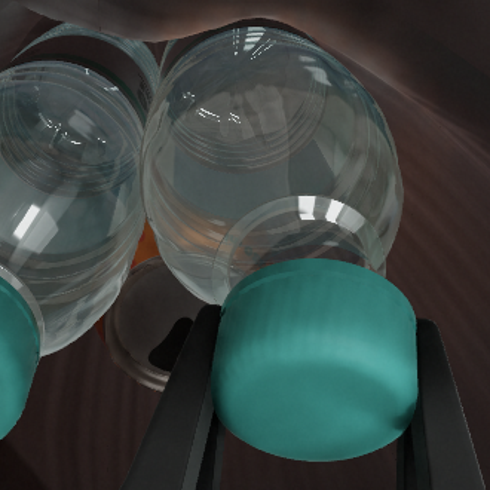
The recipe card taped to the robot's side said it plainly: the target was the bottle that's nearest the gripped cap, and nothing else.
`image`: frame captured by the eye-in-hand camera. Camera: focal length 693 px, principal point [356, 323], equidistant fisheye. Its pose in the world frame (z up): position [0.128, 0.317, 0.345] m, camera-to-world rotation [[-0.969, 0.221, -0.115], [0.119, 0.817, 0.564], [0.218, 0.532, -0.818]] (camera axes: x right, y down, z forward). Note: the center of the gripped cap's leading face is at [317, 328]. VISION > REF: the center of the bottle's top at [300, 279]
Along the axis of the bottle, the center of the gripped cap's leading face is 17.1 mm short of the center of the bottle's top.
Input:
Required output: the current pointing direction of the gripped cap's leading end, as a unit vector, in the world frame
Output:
[-0.25, -0.25, -0.94]
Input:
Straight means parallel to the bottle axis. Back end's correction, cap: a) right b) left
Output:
a
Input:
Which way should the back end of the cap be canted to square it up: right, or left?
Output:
It should be canted right.
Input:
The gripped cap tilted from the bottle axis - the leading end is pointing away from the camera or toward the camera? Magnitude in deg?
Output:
13 deg toward
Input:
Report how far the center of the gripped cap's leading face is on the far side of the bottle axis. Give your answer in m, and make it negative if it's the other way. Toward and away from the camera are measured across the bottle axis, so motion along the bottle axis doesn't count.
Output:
-0.0003
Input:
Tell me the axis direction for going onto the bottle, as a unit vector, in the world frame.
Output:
[0.00, 0.00, -1.00]
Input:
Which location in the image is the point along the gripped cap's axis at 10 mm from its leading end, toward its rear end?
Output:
[314, 378]
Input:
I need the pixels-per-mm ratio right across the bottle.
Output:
5.5
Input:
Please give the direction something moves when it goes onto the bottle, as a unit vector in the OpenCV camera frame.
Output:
[-0.22, -0.53, 0.82]
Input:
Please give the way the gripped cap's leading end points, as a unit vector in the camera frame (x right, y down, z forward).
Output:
[0.01, -0.76, 0.65]
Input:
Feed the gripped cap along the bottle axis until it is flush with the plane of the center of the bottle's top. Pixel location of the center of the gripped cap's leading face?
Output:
[301, 277]
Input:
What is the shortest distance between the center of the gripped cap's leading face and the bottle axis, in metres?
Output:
0.0004
